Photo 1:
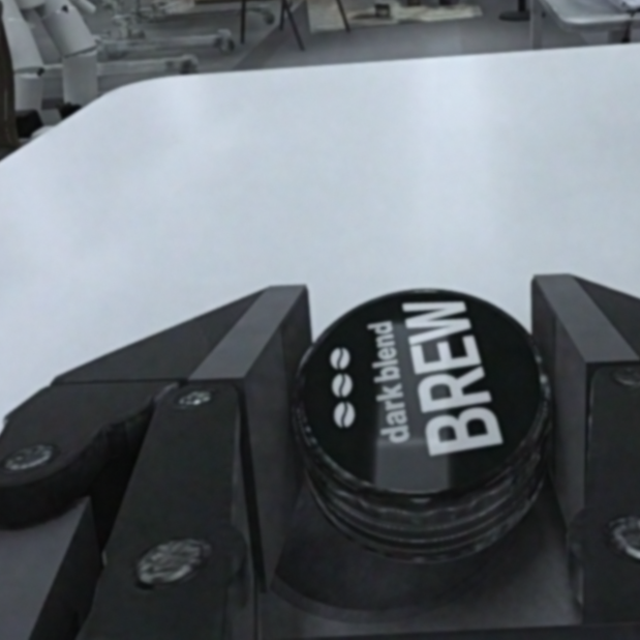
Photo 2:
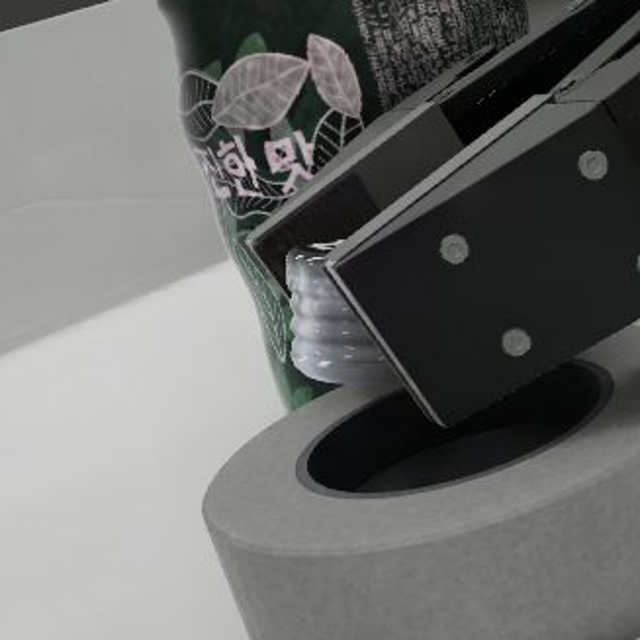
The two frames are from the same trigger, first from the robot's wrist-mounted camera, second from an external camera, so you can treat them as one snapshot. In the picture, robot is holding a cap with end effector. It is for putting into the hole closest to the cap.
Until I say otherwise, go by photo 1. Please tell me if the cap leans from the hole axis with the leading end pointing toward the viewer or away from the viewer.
away
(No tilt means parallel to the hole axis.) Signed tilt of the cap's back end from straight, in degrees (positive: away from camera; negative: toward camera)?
-13°
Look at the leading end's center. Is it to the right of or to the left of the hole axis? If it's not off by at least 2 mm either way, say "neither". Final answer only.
right
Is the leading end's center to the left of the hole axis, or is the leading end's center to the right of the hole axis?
right
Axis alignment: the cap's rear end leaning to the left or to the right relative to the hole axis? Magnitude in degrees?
0°
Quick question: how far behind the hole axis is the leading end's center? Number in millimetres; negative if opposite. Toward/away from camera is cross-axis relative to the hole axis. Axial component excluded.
-1.6
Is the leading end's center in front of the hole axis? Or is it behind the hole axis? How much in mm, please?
1.6 mm in front
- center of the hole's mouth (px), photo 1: (386, 478)
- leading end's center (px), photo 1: (426, 443)
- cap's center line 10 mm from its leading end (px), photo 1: (423, 408)
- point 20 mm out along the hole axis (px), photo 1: (371, 389)
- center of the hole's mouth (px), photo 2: (453, 422)
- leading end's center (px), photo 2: (423, 359)
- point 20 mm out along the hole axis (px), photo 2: (414, 293)
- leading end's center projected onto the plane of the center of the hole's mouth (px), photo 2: (438, 409)
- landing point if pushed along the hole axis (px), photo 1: (430, 478)
